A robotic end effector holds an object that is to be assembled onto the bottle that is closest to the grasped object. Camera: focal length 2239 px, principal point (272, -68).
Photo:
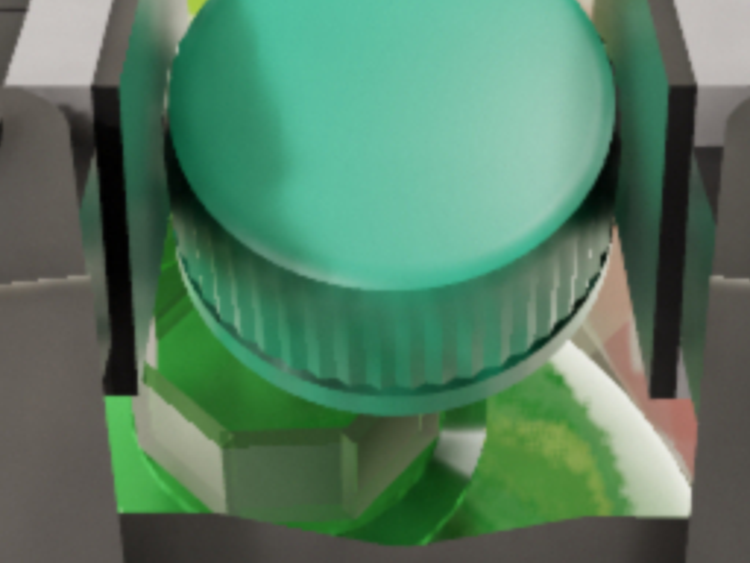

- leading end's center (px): (392, 215)
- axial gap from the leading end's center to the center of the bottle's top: 15 mm
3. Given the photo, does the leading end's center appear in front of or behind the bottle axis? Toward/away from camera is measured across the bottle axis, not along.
in front
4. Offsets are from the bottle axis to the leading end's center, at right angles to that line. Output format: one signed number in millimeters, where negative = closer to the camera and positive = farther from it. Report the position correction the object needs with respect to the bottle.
2
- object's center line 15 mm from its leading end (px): (390, 99)
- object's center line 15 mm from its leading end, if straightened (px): (395, 90)
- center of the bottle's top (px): (282, 304)
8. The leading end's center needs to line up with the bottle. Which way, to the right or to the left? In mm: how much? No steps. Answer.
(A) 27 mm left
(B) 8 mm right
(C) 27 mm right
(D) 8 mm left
D
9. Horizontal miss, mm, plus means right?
8 mm
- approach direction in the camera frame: [0.03, 0.65, 0.76]
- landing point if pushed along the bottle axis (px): (389, 325)
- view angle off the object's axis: 31°
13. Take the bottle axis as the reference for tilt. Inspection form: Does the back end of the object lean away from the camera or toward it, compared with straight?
The back end leans 3° toward the camera.
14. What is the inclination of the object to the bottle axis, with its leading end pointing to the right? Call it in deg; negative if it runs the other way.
1
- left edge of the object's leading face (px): (174, 219)
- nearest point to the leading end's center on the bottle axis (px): (277, 193)
